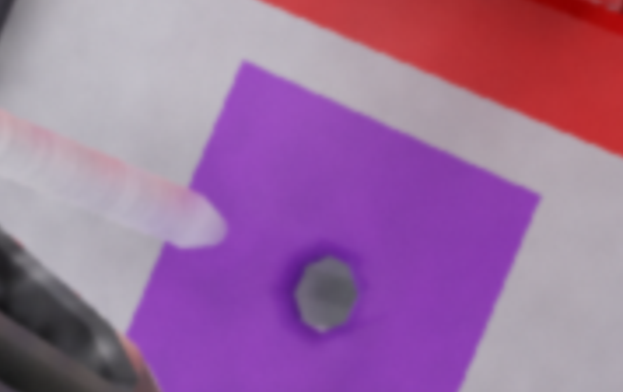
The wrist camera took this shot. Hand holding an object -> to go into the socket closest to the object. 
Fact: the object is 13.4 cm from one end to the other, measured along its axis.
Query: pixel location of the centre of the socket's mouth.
(314, 291)

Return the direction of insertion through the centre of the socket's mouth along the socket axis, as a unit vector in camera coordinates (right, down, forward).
[0.61, 0.30, 0.73]

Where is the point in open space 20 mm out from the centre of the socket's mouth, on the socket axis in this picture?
(207, 260)

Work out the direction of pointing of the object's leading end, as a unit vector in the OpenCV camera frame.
[0.70, 0.37, 0.61]

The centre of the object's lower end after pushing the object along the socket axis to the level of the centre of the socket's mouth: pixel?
(305, 258)

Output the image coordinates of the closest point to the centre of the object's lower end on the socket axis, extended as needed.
(224, 265)

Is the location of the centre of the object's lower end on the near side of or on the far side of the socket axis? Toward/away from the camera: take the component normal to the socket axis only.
far side

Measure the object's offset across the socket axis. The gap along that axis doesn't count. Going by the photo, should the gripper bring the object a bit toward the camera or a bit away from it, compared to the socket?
A bit toward the camera, 1.8 mm.

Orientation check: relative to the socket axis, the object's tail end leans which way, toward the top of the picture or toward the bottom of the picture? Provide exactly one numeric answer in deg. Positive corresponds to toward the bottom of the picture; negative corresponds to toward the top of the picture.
-4

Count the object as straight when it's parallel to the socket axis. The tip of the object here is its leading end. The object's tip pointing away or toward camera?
toward

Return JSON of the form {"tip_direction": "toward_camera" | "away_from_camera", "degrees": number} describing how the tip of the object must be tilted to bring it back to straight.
{"tip_direction": "away_from_camera", "degrees": 9}
